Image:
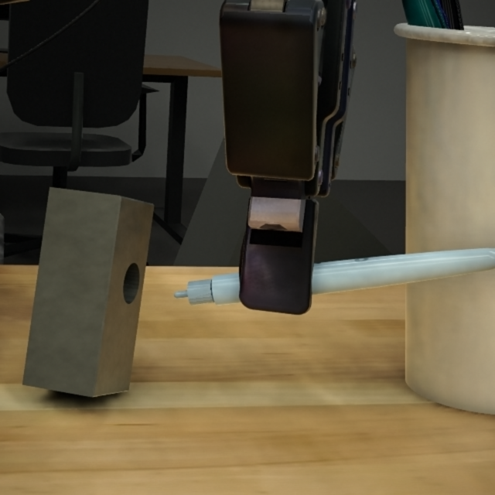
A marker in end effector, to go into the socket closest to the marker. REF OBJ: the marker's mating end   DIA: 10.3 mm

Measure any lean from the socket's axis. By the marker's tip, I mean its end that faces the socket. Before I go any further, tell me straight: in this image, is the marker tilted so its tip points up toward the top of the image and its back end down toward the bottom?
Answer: No
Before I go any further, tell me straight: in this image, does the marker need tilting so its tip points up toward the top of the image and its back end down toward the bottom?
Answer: Yes
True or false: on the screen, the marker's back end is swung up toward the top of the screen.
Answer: True
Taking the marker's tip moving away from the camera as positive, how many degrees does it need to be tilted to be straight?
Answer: 3.6°
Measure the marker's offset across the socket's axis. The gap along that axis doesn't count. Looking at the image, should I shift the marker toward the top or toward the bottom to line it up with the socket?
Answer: Shift it toward the top of the image.
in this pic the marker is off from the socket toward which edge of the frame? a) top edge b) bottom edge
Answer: b
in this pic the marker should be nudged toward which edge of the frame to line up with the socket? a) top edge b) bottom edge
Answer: a
